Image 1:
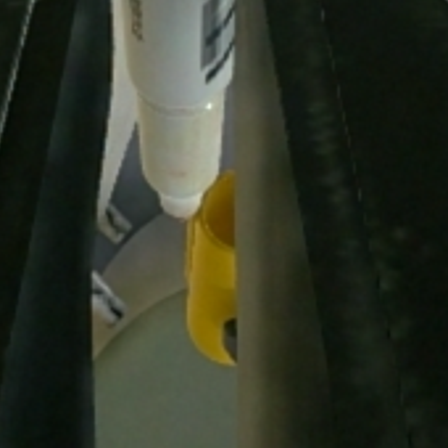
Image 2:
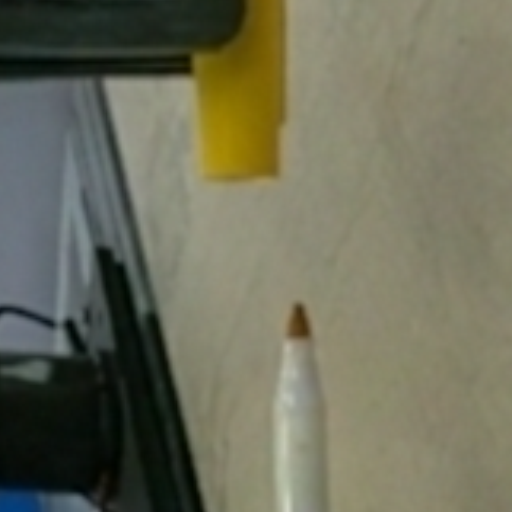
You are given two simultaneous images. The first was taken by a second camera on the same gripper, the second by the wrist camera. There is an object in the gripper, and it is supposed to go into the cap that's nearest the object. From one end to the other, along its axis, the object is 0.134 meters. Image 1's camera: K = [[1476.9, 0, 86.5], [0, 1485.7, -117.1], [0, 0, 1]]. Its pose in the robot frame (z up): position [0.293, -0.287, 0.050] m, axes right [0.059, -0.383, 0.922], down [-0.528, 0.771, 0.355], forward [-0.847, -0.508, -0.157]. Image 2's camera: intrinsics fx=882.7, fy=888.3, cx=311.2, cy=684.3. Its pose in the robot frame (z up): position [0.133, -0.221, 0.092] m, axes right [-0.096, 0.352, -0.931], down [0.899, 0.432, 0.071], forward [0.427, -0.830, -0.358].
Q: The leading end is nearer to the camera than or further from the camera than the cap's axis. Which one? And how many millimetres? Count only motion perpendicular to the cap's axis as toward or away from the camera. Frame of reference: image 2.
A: Nearer, 7.0 mm
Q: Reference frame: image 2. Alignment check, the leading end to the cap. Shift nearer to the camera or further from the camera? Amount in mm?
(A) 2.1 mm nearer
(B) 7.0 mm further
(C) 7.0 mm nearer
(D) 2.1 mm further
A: B
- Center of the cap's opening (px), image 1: (243, 211)
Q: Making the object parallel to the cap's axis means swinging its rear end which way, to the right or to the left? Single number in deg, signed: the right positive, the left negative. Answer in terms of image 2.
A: -1
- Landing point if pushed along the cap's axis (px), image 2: (296, 176)
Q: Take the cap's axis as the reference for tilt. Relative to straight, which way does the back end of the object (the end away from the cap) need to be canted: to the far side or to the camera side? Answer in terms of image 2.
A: Camera side
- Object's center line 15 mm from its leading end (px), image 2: (301, 414)
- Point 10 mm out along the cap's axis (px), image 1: (246, 177)
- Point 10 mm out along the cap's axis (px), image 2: (244, 261)
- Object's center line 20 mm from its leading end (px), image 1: (180, 131)
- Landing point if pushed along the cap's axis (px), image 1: (179, 264)
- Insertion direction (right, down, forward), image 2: [-0.01, -0.89, -0.46]
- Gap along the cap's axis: 14.8 mm
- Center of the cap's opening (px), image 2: (241, 179)
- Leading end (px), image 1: (180, 216)
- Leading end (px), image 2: (298, 301)
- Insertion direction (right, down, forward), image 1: [0.04, 0.56, 0.82]
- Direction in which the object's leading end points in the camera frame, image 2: [-0.02, -0.87, -0.50]
